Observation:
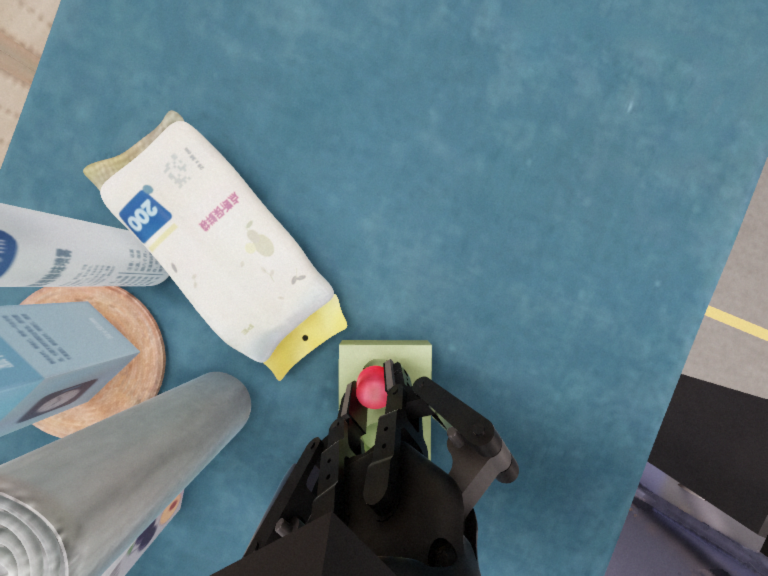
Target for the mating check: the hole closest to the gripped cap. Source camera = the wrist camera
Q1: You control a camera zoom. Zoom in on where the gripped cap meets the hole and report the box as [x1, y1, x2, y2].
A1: [320, 310, 420, 410]
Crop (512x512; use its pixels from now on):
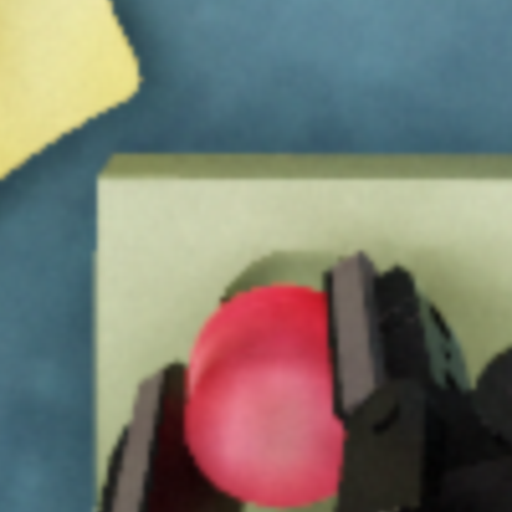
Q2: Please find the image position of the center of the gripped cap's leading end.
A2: (283, 366)
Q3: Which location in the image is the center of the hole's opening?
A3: (303, 338)
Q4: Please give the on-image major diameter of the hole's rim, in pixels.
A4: 180
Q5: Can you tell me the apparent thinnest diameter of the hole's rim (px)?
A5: 178
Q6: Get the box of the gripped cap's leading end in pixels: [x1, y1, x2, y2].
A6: [189, 284, 375, 445]
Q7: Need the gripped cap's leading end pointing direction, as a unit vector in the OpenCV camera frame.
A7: [-0.03, -0.25, 0.97]
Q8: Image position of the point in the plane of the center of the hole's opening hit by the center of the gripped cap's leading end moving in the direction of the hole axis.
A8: (285, 324)
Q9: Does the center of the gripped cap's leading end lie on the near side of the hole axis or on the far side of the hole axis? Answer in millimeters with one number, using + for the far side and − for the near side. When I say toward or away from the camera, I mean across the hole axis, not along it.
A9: -2
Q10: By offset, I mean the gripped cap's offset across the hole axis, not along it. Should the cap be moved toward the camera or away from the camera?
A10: away from the camera
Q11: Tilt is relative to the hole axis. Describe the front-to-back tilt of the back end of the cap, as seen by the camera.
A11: Leaning away from the camera
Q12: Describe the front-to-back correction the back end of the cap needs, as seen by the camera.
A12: Leaning toward the camera
